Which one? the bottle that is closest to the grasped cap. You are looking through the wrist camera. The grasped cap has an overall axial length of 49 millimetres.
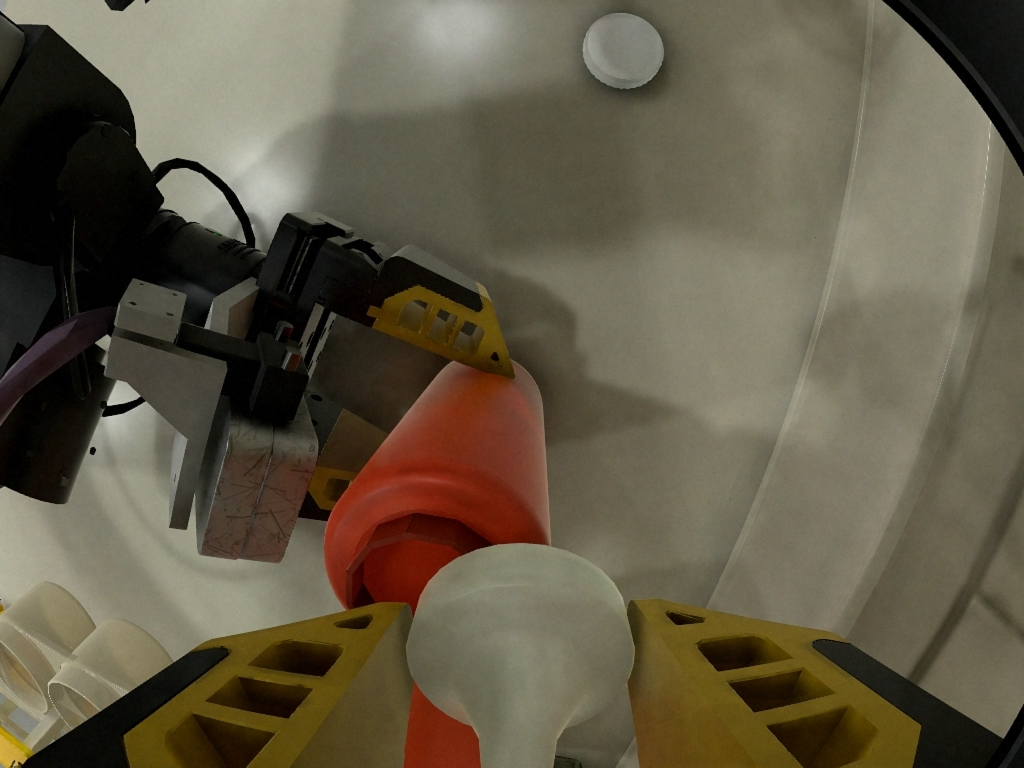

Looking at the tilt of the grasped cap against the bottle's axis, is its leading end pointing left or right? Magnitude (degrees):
0°
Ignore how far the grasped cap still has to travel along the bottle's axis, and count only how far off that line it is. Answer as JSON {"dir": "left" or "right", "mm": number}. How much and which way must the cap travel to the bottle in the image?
{"dir": "left", "mm": 20}
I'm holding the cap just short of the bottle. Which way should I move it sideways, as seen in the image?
Left.
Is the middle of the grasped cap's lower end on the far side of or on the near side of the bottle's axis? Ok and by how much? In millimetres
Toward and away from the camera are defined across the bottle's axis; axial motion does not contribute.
Near side, 5 mm
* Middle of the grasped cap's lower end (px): x=521, y=626
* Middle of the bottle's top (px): x=423, y=604
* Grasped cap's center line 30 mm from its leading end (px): x=517, y=750
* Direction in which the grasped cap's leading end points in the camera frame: [0.03, -0.26, 0.97]
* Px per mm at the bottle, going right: 4.8
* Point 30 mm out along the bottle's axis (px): x=392, y=709
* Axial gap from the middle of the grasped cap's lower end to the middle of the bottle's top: 7 mm
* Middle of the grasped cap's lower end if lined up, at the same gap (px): x=416, y=626
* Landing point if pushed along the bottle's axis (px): x=521, y=603
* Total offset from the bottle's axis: 20 mm
